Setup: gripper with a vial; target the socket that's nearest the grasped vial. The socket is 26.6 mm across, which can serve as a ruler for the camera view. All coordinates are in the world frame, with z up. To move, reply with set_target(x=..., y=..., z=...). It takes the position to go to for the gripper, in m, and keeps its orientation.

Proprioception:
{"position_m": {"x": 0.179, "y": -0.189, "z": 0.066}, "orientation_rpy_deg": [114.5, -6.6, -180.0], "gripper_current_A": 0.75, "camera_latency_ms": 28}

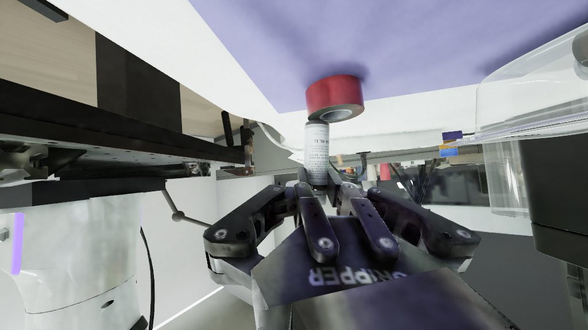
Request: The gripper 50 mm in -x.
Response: set_target(x=0.129, y=-0.189, z=0.066)
